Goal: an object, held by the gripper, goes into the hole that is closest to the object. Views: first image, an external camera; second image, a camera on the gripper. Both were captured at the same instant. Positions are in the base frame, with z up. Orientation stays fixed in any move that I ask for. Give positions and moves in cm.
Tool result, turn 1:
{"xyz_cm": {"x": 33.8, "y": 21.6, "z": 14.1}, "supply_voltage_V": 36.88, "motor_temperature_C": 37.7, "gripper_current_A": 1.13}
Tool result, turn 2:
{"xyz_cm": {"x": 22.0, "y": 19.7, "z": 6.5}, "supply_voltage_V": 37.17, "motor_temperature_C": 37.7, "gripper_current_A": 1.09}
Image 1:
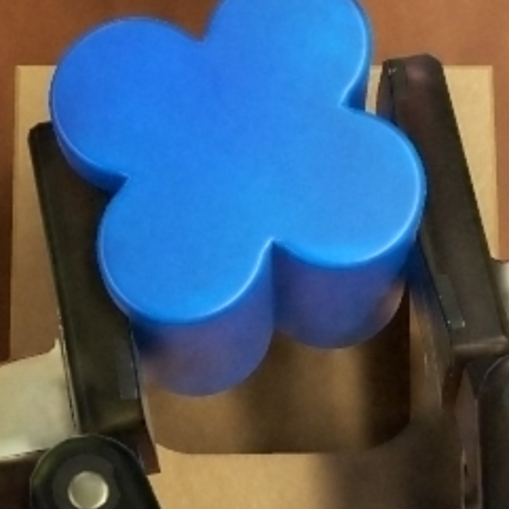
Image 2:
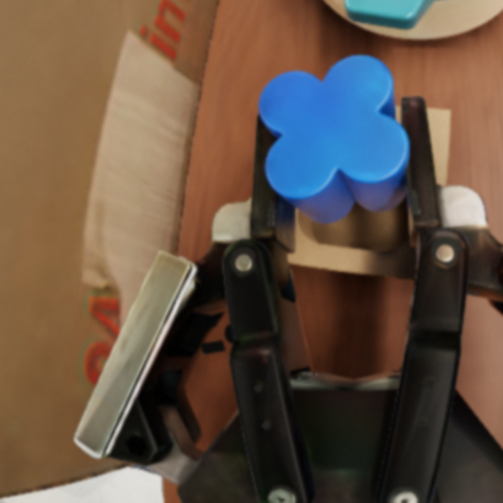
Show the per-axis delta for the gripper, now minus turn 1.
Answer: {"x": -11.8, "y": -1.9, "z": -7.6}
